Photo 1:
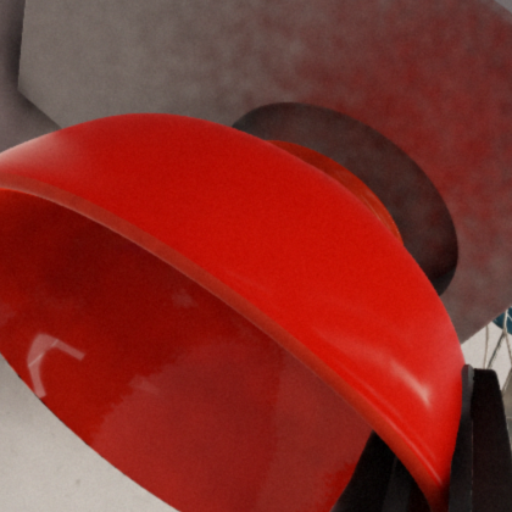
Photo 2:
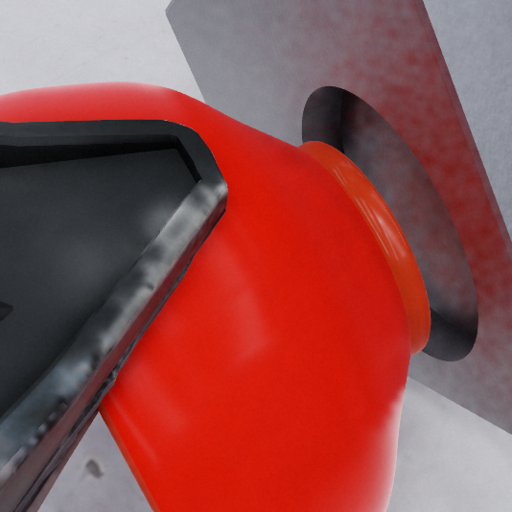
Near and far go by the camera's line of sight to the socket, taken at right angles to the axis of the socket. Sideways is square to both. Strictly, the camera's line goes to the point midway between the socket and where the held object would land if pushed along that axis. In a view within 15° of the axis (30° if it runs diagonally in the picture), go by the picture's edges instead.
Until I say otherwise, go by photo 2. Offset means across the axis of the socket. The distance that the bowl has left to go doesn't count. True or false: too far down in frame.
True
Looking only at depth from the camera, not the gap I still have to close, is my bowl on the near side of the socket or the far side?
It's on the far side.
